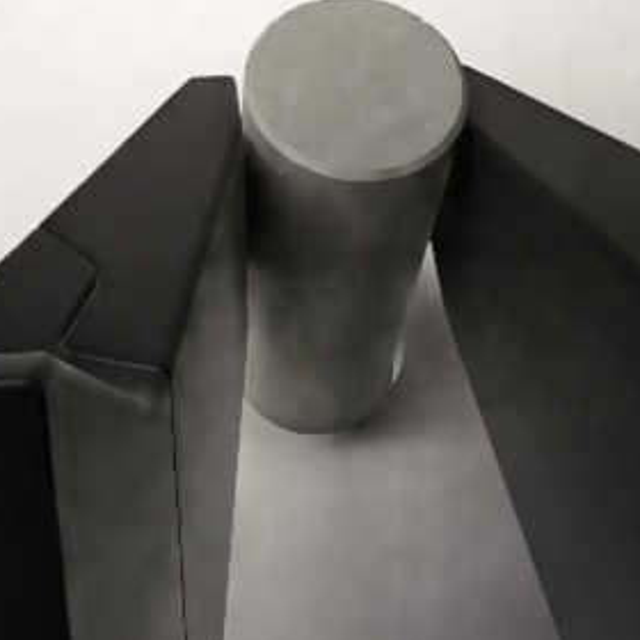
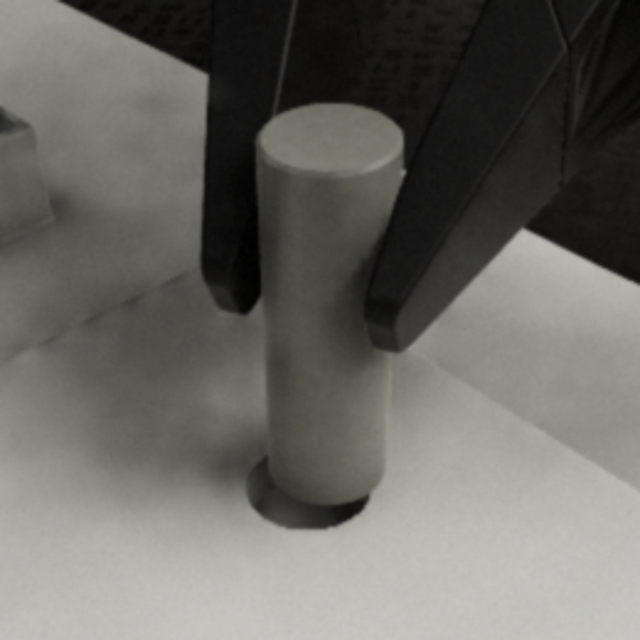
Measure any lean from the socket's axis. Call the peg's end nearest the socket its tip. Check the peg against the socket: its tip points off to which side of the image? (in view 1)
Right
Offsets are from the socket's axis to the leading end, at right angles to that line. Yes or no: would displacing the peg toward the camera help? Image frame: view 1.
No
